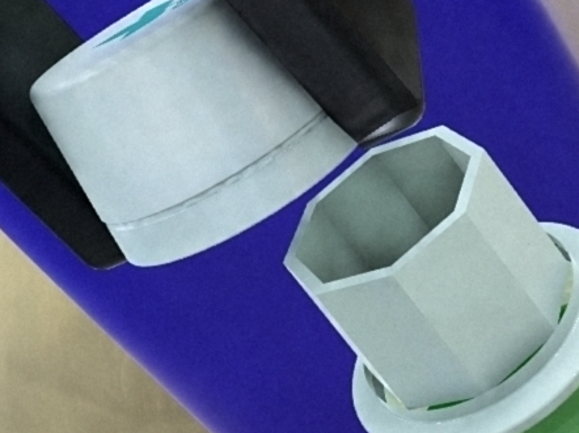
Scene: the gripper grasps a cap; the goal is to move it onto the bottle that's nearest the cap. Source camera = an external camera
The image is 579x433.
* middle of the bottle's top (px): (381, 206)
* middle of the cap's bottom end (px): (249, 186)
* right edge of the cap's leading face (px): (372, 112)
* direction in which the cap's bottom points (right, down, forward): [0.52, 0.85, 0.03]
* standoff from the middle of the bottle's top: 10.5 mm
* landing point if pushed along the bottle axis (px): (307, 258)
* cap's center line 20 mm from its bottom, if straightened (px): (136, 44)
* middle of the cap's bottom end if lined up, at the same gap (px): (325, 133)
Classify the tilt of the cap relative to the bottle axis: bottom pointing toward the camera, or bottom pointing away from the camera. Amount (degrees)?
toward, 12°
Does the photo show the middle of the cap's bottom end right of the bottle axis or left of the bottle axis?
left
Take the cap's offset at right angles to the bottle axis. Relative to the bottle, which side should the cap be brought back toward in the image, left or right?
Right
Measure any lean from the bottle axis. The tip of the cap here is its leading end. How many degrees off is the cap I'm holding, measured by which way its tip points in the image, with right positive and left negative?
-7°
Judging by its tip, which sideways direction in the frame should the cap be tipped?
Right
